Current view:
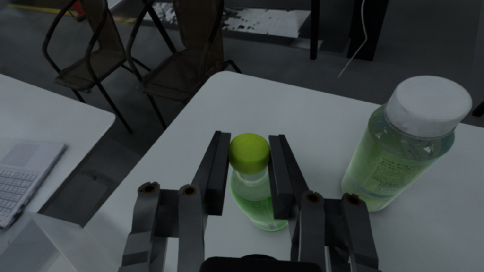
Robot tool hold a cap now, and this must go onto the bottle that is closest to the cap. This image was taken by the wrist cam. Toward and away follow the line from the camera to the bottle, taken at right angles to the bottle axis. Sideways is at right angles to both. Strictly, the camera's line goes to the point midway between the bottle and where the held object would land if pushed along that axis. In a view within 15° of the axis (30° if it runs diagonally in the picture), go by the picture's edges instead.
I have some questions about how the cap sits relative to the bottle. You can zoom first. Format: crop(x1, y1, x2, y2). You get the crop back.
crop(220, 110, 320, 210)
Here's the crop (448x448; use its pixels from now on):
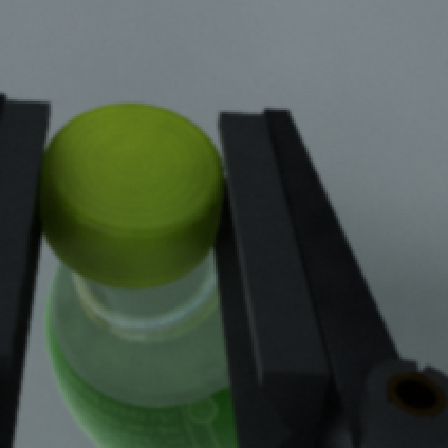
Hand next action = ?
Tilt the cap's tail end 18 degrees left and 6 degrees to the near side, pivoting on its lower end. Move the cap 5.0 mm to the far side. Then guide it straight on.
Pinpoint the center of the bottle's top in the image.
(133, 228)
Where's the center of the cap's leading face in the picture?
(129, 214)
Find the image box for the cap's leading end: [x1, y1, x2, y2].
[40, 149, 219, 288]
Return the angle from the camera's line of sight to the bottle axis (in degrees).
29
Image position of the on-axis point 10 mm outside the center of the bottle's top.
(122, 203)
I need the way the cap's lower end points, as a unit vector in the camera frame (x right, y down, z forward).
[-0.03, 0.71, 0.70]
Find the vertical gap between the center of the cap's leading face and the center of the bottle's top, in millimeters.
14.3
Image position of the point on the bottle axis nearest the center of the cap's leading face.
(117, 192)
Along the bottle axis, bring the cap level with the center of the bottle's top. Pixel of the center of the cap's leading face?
(145, 250)
